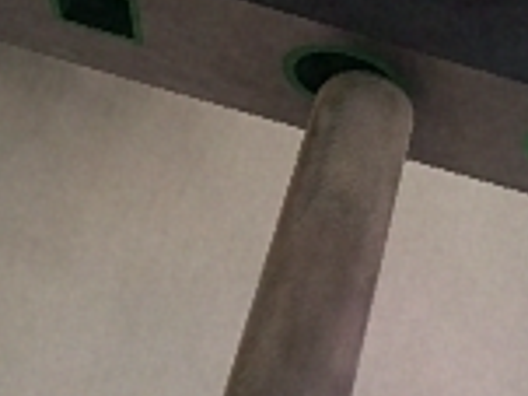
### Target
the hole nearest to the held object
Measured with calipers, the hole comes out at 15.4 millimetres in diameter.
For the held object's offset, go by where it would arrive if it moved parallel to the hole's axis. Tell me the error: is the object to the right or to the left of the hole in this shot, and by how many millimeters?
To the right, 3.7 millimeters
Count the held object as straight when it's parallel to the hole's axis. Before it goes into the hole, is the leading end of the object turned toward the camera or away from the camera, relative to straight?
away
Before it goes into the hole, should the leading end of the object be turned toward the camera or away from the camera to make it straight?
toward
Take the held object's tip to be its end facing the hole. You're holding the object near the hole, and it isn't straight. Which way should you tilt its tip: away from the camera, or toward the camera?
toward
